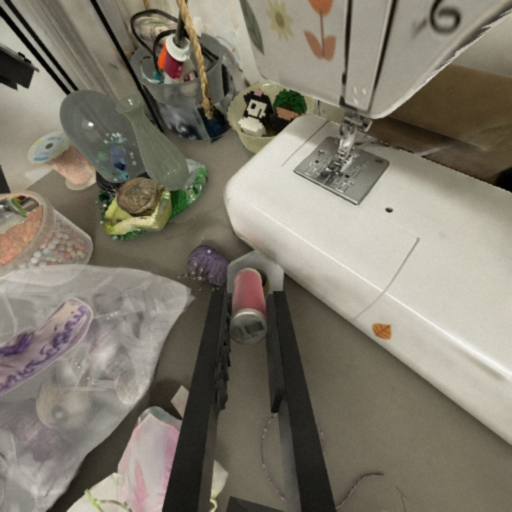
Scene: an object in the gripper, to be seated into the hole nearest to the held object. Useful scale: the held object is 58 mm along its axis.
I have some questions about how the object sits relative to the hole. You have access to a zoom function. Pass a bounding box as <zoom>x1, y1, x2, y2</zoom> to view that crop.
<zoom>190, 230, 320, 360</zoom>
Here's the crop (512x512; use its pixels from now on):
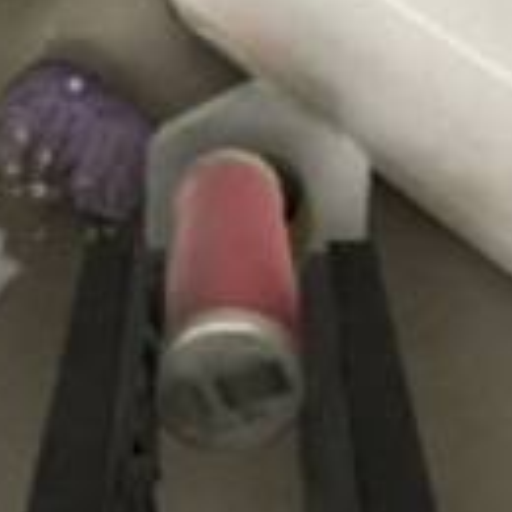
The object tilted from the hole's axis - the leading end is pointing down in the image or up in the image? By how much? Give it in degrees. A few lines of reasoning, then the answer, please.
Leading end at (227, 198)
50 mm back along its center line: (229, 357)
If it were straight, that would be at (225, 271)
The difference has a component of 90.5 px down in the image
At about 7.2 px/mm, that's 90.5 / 7.2 = 12.6 mm
Its tail end leans asin(12.6 / 50) = 15° that way, so its leading end points up in the image
=> 15° up
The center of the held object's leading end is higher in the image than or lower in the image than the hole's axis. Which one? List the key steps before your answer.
Leading end at (227, 198), hole at (256, 214)
Gap along the axis ≈ 10.6 mm
Pushed straight in, it lands at (228, 188)
Its miss has a component of 25.8 px up in the image
Scale that way ≈ 4.73 px/mm
Offset = 25.8 / 4.73 = 5.5 mm
=> Higher
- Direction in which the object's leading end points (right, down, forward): [-0.04, -0.33, 0.94]
